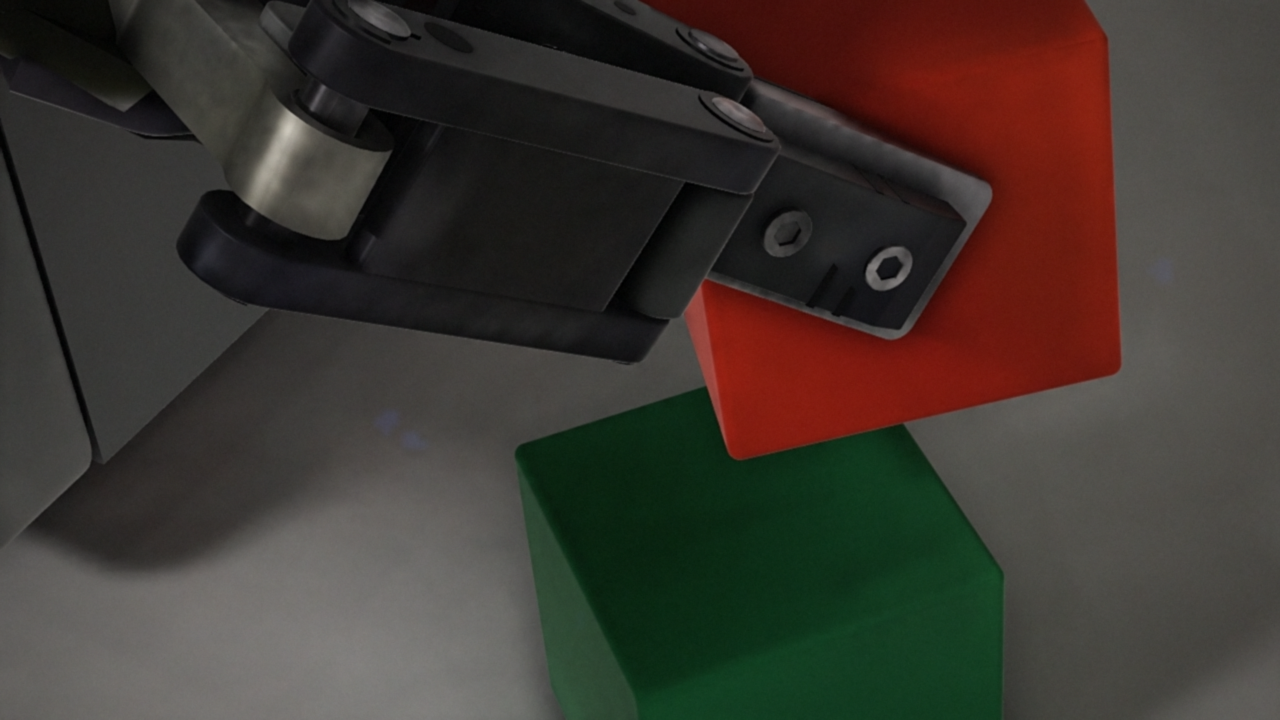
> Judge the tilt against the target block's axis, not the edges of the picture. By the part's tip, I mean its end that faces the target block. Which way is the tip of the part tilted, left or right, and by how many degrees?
Right, 3.5 degrees

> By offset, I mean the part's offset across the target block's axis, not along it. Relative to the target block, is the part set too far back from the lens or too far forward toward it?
Too far back from the lens, 16.6 mm.

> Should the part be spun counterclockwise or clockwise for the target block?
Counterclockwise

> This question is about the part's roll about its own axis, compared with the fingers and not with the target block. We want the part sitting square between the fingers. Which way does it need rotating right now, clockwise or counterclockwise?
It needs rotating counterclockwise, by 12.5°.

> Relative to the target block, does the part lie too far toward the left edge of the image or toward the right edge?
It lies too far toward the right edge.

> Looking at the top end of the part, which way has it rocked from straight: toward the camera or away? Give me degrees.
Away from the camera, 3.2°

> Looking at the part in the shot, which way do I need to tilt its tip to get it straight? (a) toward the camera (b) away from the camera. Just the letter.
b

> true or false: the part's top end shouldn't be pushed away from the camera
true
